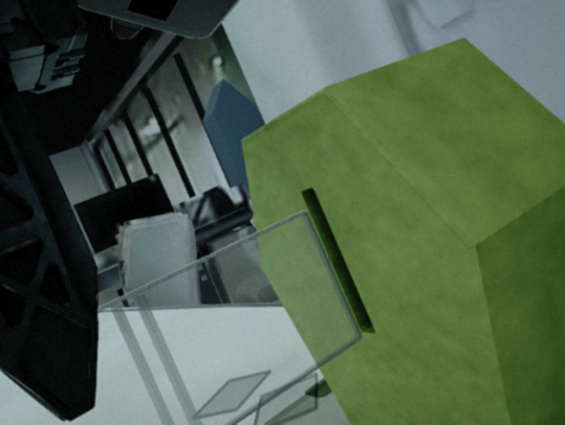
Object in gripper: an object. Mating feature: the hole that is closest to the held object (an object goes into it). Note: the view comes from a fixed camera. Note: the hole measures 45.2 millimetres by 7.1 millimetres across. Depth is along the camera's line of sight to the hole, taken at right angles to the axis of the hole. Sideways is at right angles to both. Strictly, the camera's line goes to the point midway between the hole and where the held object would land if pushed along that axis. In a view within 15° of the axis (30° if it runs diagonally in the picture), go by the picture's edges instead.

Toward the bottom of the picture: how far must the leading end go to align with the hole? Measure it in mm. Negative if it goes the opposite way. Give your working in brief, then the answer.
Leading end at (333, 274), hole at (337, 261)
Gap along the axis ≈ 3.0 mm
Pushed straight in, it lands at (341, 269)
Its miss has a component of 8.4 px toward the bottom of the picture
Scale that way ≈ 3.52 px/mm
Offset = 8.4 / 3.52 = 2.4 mm
=> -2.4
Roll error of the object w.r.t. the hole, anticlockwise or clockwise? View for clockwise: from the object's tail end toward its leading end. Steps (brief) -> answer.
Across its leading end, its midline runs from (304, 209) to (361, 338)
Matched to the hole, that would run from (306, 209) to (360, 338)
So it's rolled about 2° anticlockwise
=> Anticlockwise
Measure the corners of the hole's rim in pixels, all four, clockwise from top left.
(300, 191), (312, 187), (376, 333), (361, 332)
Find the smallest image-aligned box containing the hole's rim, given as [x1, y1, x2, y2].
[300, 187, 376, 333]
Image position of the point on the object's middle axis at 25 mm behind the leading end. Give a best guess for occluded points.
(261, 314)
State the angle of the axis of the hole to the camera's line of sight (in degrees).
59
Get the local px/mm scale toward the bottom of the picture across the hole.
3.5
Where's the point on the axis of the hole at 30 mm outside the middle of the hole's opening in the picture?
(252, 311)
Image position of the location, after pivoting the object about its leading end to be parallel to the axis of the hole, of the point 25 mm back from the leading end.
(262, 316)
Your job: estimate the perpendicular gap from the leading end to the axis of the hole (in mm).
2.5
